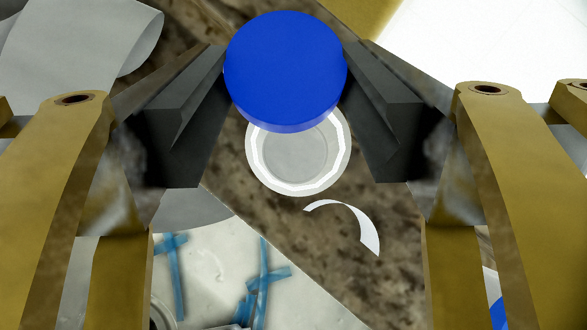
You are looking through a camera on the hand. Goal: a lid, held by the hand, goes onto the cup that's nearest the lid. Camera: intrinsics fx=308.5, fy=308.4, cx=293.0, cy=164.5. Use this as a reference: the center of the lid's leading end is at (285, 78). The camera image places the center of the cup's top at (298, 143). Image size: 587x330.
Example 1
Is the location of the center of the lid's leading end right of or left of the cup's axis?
Left

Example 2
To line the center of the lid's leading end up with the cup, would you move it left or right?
Right

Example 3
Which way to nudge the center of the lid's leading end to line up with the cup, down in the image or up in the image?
Down

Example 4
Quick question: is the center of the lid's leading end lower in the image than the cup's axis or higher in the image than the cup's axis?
Higher

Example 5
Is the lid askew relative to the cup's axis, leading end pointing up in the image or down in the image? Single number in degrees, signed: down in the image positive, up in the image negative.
+9

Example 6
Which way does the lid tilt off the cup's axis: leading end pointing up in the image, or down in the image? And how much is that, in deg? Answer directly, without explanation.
Down, 9 degrees
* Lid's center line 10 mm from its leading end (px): (285, 65)
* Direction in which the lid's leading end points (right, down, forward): [-0.01, 0.18, 0.98]
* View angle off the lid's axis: 26 degrees
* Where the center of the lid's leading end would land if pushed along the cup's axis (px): (285, 82)
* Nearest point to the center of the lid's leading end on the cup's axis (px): (298, 142)
